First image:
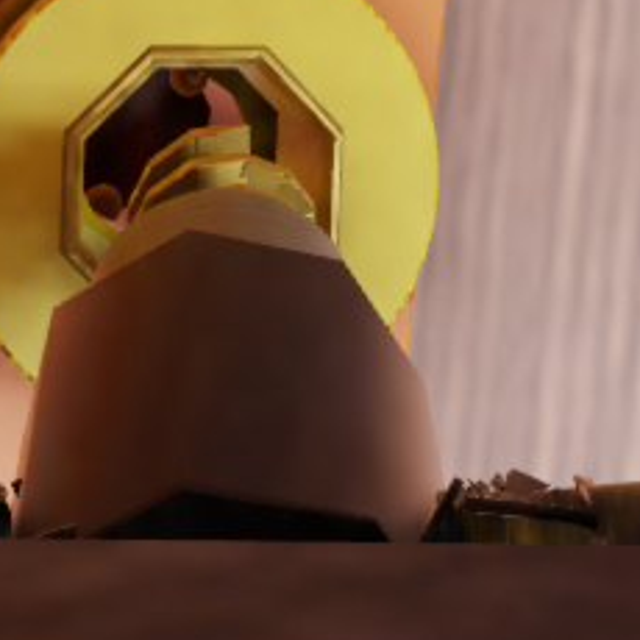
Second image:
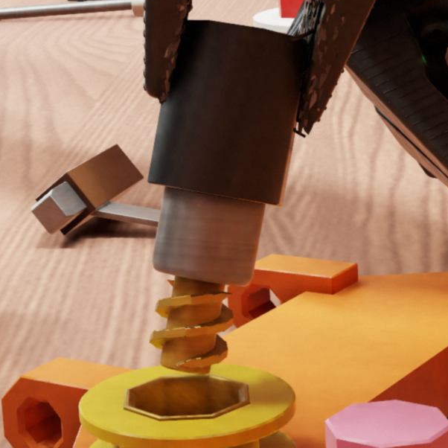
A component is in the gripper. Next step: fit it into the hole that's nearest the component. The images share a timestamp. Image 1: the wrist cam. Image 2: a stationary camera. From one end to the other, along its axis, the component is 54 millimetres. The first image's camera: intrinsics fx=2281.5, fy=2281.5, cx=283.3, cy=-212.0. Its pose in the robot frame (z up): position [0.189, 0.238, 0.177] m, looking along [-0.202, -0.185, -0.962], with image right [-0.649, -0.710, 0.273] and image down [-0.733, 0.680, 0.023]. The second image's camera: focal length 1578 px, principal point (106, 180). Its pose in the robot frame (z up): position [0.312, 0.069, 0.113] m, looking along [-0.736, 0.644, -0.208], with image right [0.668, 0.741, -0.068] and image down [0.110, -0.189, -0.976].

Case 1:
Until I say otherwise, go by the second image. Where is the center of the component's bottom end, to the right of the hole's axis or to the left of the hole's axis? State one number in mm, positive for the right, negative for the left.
-0.1

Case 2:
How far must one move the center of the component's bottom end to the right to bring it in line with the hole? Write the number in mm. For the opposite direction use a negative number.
0.1

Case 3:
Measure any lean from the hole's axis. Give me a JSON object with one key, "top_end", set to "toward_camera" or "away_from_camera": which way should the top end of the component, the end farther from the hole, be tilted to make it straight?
{"top_end": "toward_camera"}

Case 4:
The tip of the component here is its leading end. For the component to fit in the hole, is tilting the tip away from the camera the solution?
Yes

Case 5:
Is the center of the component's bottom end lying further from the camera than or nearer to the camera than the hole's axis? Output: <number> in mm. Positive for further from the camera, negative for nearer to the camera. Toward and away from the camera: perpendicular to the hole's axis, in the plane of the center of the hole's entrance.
0.1

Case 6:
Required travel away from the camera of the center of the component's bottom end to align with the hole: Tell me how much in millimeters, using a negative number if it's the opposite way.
-0.1

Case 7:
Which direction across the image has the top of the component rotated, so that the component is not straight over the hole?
Right
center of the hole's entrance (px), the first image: (203, 190)
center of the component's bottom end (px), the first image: (221, 204)
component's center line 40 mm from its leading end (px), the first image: (223, 538)
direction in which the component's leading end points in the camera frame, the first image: [-0.03, -0.23, 0.97]
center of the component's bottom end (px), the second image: (184, 369)
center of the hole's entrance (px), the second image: (186, 395)
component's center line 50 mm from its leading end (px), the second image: (240, 54)
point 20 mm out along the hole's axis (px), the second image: (179, 272)
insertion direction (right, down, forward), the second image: [0.07, 0.98, 0.21]
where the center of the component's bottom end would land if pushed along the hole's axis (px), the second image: (185, 394)
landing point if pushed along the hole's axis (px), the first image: (205, 192)
